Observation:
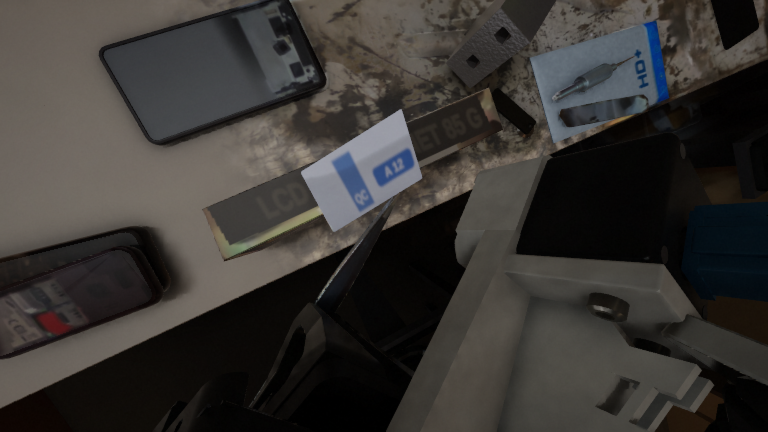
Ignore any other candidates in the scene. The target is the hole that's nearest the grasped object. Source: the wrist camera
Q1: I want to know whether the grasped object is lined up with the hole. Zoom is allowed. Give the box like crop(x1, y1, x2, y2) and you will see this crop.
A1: crop(290, 0, 630, 340)
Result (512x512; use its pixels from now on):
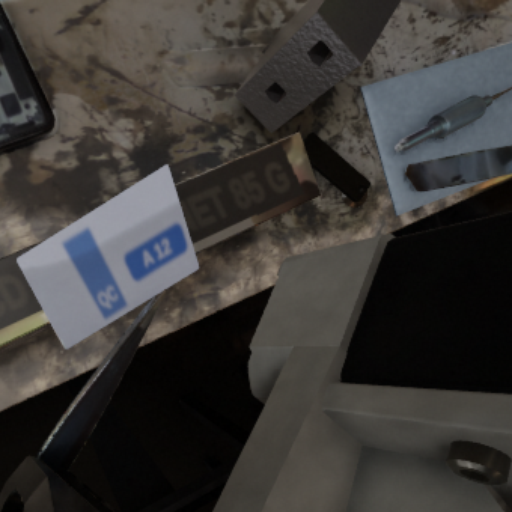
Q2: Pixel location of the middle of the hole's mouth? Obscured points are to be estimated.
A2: x=319, y=54
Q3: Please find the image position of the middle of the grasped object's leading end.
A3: x=162, y=290
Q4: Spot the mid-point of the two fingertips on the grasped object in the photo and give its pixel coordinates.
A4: x=42, y=478
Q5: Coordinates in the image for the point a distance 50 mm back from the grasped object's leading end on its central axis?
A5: x=91, y=402
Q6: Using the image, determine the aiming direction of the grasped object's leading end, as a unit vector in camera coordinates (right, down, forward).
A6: [0.52, -0.82, 0.24]
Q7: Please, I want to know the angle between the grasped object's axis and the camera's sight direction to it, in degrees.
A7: 71 deg
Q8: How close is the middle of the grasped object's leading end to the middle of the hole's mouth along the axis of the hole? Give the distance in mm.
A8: 141 mm
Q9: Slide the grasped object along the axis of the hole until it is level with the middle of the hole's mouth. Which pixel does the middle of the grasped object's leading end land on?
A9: x=312, y=64
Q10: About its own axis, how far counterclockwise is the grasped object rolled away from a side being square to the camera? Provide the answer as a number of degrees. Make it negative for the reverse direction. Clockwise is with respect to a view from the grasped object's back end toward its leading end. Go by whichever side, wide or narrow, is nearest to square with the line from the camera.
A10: -17
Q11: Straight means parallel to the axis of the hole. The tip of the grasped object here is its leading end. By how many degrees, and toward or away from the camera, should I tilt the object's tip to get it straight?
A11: 4 degrees, away from the camera.
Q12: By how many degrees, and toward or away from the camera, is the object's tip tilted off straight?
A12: 4 degrees, toward the camera.
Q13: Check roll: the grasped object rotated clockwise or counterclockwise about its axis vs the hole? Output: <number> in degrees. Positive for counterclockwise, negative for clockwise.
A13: -2
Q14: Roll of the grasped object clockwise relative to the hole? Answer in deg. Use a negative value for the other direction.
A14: 2
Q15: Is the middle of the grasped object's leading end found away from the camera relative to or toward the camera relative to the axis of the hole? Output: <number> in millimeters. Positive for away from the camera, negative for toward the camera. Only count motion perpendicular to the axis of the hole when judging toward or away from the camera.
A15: 6
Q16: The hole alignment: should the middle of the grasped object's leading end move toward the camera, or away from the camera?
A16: toward
